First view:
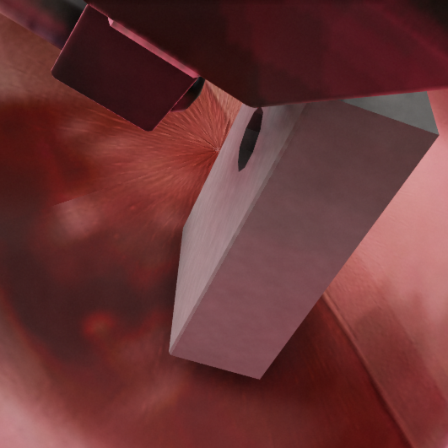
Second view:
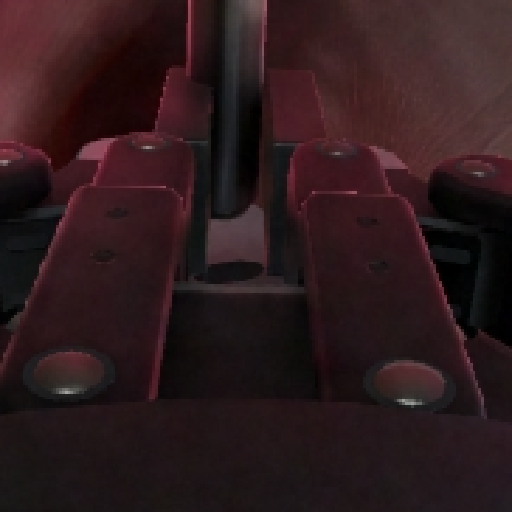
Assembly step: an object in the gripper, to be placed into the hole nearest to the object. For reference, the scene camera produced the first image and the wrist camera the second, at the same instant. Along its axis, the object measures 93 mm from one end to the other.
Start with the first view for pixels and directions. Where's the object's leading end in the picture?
[200, 94]
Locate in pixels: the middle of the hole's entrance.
[249, 139]
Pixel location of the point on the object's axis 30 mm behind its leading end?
[64, 10]
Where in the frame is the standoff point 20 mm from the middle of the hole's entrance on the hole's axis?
[157, 108]
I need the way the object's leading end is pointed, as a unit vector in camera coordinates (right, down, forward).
[0.85, 0.47, 0.24]
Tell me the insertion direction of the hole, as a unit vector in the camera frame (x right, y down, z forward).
[0.94, 0.28, 0.16]
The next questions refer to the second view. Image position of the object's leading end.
[220, 216]
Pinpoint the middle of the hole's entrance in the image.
[228, 271]
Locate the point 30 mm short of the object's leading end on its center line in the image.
[225, 58]
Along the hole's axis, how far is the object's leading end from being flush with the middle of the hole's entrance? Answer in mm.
13 mm
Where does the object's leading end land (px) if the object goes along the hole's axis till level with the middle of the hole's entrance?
[228, 285]
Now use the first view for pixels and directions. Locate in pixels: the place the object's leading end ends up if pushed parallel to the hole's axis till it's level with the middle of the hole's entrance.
[264, 116]
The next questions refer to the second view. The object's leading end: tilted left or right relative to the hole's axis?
Left
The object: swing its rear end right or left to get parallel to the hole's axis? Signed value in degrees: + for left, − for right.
7
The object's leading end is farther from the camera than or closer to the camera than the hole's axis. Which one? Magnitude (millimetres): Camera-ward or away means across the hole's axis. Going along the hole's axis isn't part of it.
Closer, 8 mm
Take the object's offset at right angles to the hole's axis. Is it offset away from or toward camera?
Toward
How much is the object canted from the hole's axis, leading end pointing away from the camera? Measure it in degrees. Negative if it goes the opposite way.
11
